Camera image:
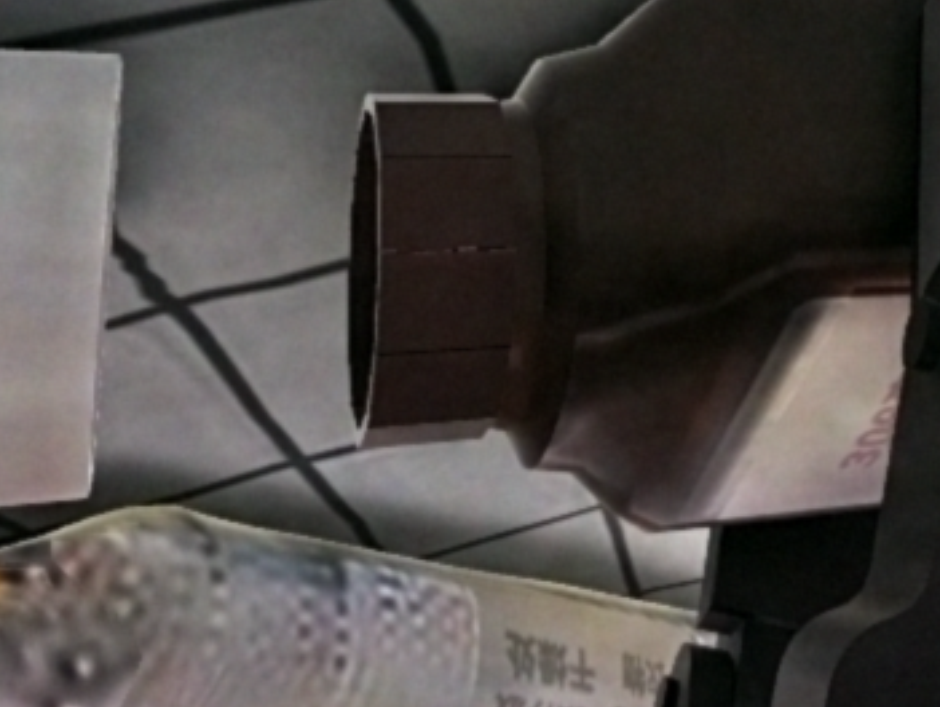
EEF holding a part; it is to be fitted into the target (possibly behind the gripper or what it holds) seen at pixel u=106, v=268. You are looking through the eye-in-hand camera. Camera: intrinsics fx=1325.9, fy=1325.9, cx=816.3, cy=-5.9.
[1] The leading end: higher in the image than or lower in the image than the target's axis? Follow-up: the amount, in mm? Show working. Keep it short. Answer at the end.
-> Leading end at [360, 265], target at [106, 268]
Gap along the axis ≈ 20.6 mm
Pushed straight in, it lands at [104, 273]
Its miss has a component of 4.5 px toward the bottom of the picture
Scale that way ≈ 11.96 px/mm
Offset = 4.5 / 11.96 = 0.4 mm
Answer: 0.4 mm lower
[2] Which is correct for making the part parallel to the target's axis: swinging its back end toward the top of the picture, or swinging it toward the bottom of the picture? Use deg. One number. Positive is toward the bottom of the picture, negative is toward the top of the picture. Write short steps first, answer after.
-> Leading end at [360, 265]
50 mm back along its center line: [855, 252]
If it were straight, that would be at [843, 251]
The difference has a component of 0.6 px toward the bottom of the picture
At about 9.5 px/mm, that's 0.6 / 9.5 = 0.1 mm
Its back end leans asin(0.1 / 50) = 0° that way
Answer: 0
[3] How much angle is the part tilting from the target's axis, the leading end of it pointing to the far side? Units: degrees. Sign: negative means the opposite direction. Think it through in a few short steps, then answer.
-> If it were straight, the part would be seen about 98° from end-on
It's seen about 95° from end-on
Its back end leans 98 - 95 = 3° to the near side, so its leading end points to the far side
Answer: 3
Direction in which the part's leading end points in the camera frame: [-0.92, -0.05, -0.40]
